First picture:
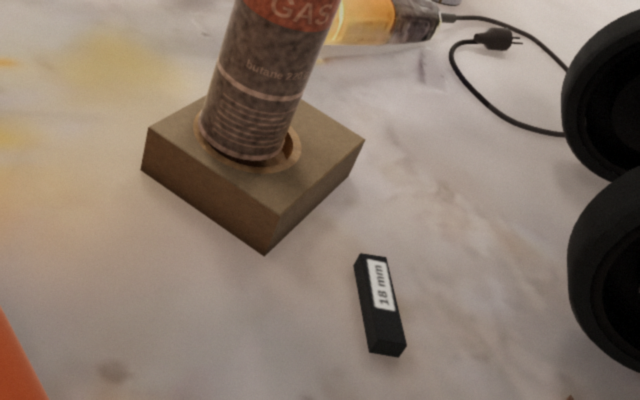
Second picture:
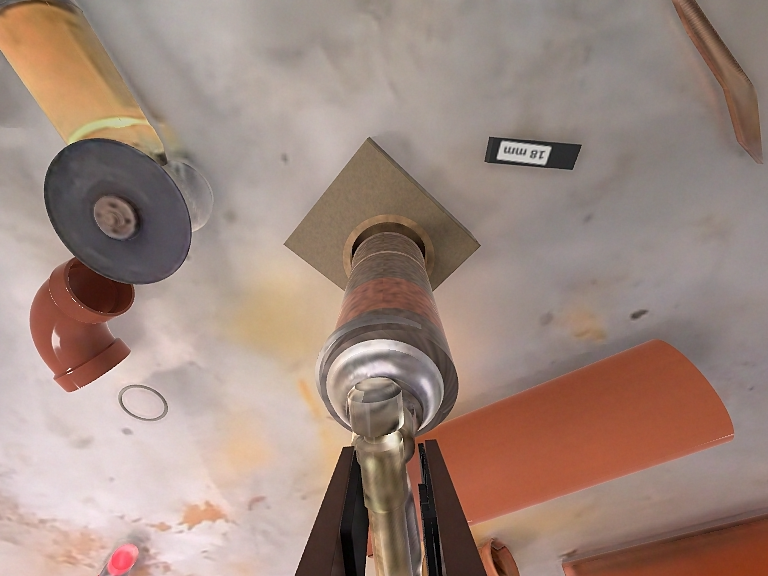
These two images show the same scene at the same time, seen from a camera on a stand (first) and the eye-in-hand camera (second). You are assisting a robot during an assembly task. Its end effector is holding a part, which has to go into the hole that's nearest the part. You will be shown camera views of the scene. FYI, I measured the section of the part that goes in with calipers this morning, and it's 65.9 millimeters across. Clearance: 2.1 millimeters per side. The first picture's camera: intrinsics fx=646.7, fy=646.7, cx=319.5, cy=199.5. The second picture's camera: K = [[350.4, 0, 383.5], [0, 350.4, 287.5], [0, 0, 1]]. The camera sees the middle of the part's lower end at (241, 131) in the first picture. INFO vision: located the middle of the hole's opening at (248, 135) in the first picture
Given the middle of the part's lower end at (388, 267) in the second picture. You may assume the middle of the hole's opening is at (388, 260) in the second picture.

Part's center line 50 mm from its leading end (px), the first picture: (260, 77)
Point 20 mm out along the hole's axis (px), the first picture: (255, 114)
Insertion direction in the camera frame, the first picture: [-0.31, 0.70, 0.64]
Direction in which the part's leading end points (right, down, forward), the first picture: [-0.35, 0.70, 0.63]
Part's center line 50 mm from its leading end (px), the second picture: (388, 288)
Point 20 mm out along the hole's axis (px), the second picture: (388, 268)
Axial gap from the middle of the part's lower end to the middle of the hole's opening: 2.5 mm
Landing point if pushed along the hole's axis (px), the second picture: (388, 266)
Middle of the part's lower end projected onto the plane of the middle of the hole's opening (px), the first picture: (240, 134)
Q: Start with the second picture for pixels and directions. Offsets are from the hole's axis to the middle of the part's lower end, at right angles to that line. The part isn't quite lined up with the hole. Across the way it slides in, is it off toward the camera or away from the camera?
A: away
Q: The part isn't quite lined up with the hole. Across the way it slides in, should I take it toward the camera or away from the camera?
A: toward
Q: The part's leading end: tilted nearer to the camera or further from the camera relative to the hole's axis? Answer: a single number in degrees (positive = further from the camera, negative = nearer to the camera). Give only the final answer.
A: 2
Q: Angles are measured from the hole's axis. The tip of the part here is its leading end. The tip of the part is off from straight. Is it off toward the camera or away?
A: away
